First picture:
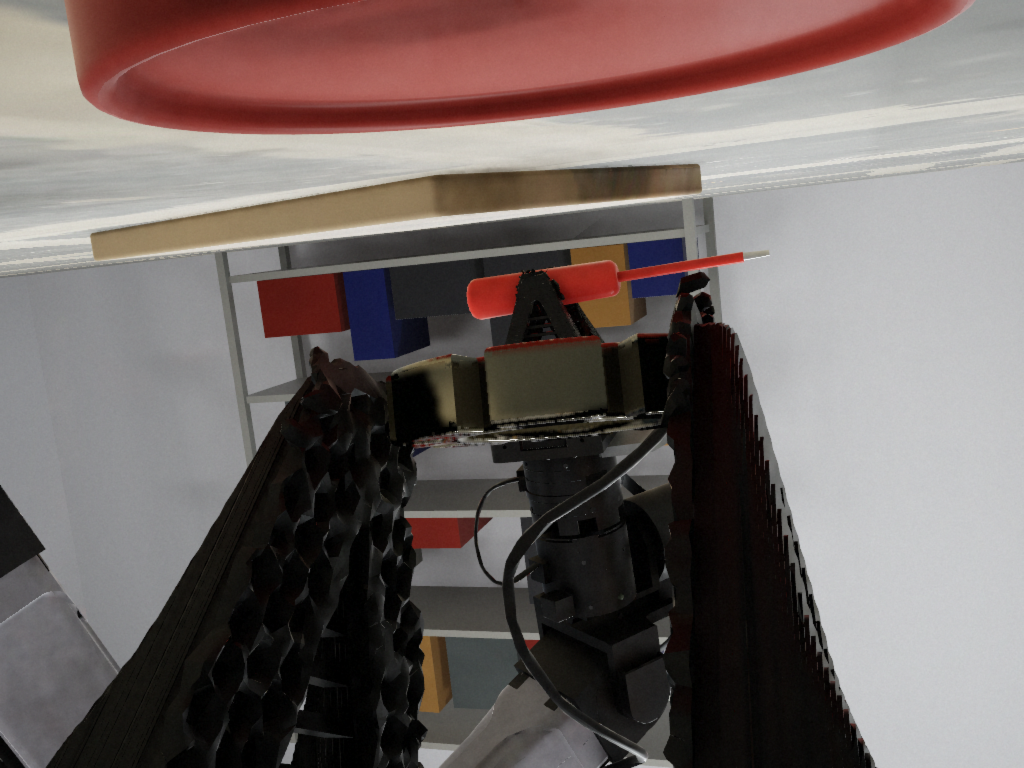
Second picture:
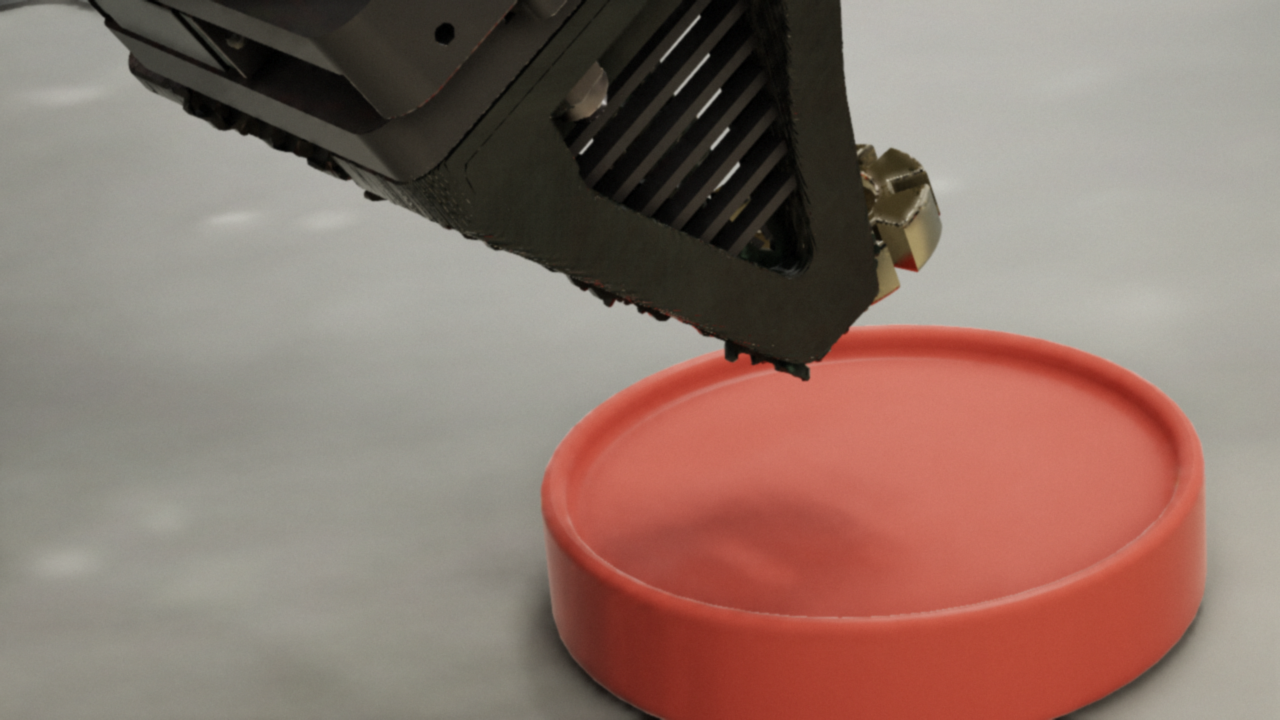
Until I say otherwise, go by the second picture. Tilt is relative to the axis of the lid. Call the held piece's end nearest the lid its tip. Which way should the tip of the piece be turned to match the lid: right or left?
Left

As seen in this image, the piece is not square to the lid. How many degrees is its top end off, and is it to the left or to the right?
13.8 degrees, to the left

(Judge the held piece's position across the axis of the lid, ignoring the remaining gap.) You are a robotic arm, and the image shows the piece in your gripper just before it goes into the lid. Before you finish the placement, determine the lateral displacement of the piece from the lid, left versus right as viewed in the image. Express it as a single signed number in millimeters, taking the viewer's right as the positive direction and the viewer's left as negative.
-6 mm

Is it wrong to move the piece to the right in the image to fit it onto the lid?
No

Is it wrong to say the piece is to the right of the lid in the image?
Yes

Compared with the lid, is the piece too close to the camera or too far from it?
Too close

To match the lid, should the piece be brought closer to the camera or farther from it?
Farther

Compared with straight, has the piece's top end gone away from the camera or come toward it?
Toward
